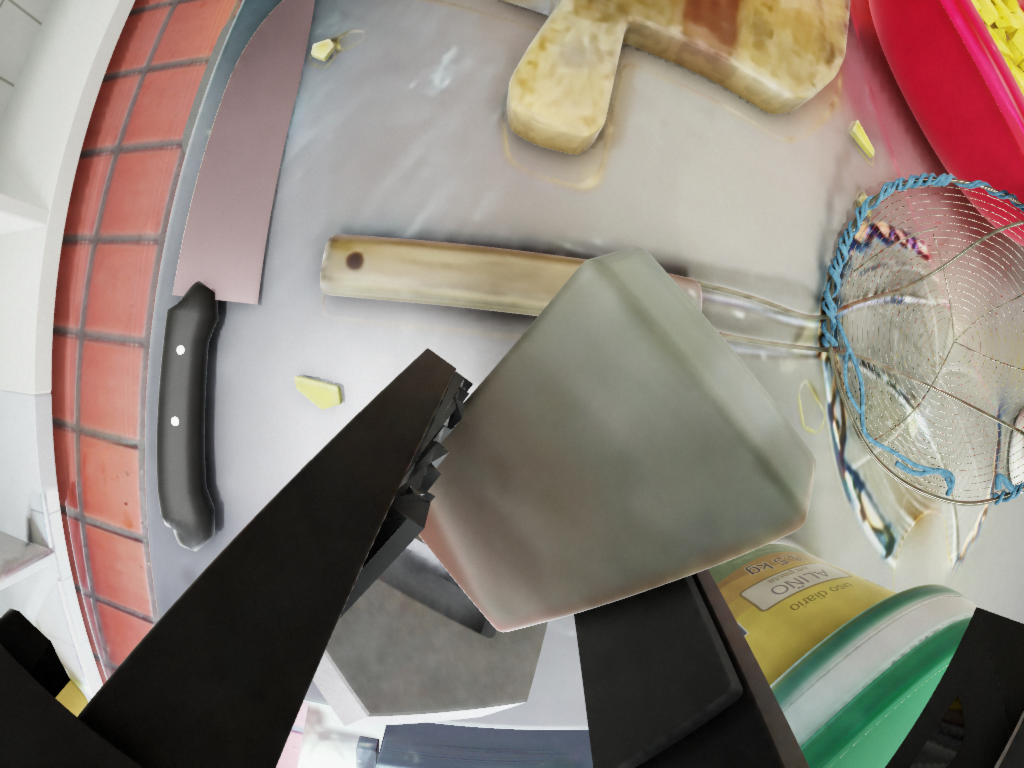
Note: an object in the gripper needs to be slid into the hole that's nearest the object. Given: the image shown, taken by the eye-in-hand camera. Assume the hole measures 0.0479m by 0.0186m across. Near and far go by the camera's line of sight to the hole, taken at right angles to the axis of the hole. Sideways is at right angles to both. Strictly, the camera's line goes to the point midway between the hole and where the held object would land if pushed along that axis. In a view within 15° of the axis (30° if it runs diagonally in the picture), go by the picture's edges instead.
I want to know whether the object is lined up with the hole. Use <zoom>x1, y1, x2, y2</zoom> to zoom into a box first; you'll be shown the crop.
<zoom>270, 160, 820, 710</zoom>
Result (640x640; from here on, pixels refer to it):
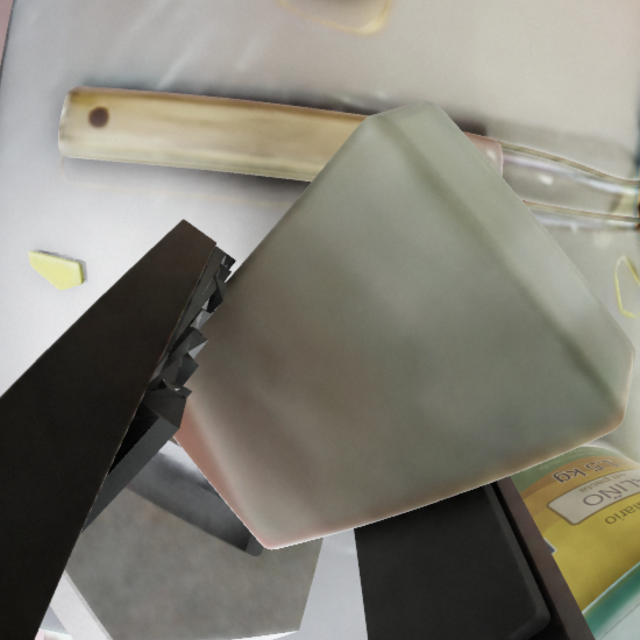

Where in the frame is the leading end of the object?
[223, 447]

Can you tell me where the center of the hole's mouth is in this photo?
[188, 486]

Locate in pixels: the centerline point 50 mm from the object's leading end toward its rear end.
[364, 357]

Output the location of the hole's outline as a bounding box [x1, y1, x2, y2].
[89, 412, 278, 559]

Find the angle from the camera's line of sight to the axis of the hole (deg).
31.2°

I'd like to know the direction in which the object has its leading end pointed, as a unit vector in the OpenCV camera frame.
[-0.51, 0.53, 0.68]

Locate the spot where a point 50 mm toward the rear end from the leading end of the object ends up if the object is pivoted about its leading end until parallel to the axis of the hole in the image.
[350, 308]

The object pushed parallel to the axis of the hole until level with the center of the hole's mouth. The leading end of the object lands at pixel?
[186, 486]

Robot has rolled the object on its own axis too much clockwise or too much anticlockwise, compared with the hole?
clockwise

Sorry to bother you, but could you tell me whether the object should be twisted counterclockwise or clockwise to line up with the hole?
Counterclockwise

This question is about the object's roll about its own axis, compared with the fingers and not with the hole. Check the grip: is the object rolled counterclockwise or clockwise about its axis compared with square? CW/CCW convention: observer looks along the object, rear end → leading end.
clockwise

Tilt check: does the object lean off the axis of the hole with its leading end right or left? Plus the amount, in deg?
left, 7.5°

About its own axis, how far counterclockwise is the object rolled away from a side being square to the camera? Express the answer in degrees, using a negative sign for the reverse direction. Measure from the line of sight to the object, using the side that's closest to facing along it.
6.5

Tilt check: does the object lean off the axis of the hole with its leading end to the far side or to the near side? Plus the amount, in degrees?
far side, 7.1°

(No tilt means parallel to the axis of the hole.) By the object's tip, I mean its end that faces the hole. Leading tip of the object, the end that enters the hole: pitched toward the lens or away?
Away
